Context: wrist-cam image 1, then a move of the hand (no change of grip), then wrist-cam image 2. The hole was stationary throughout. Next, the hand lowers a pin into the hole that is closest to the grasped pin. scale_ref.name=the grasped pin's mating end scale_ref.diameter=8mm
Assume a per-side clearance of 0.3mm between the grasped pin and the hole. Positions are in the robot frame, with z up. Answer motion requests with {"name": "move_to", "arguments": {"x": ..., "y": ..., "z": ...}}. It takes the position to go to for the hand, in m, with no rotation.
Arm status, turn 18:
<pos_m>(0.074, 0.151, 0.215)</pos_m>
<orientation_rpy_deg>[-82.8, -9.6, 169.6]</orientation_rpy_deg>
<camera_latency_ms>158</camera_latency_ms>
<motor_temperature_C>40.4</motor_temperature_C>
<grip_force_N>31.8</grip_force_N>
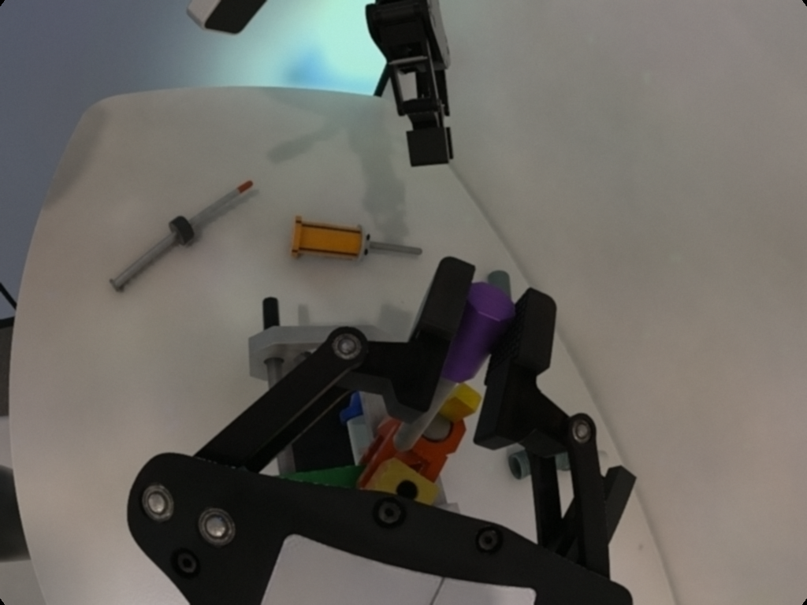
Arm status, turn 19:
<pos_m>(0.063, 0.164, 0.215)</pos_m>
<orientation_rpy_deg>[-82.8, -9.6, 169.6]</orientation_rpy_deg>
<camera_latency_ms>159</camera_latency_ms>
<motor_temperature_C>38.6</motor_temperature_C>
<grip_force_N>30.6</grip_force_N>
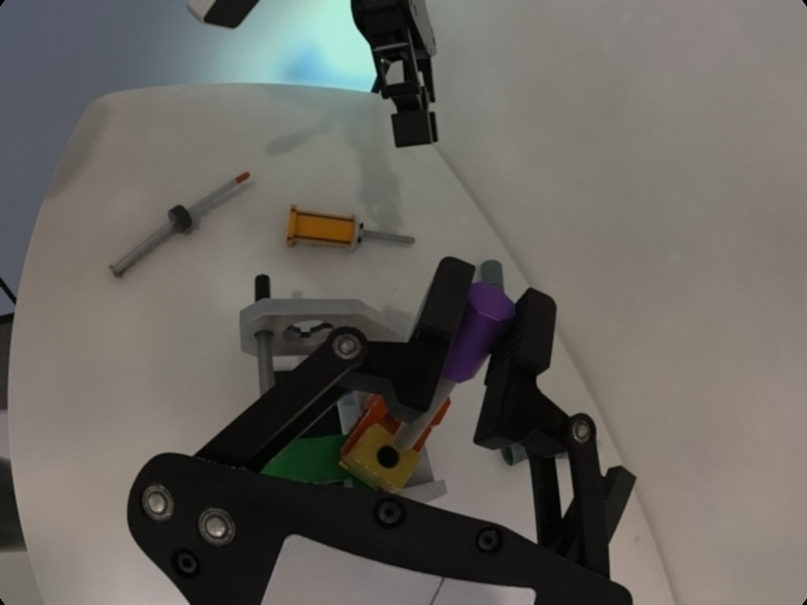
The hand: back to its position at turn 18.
{"name": "move_to", "arguments": {"x": 0.074, "y": 0.151, "z": 0.215}}

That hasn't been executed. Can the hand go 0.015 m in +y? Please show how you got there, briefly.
Now at (0.063, 0.164, 0.215)
Move by (0.000, 0.015, 0.000)
x: 0.063 + 0.000 = 0.063
y: 0.164 + 0.015 = 0.179
z: 0.215 + 0.000 = 0.215
Answer: {"name": "move_to", "arguments": {"x": 0.063, "y": 0.179, "z": 0.215}}
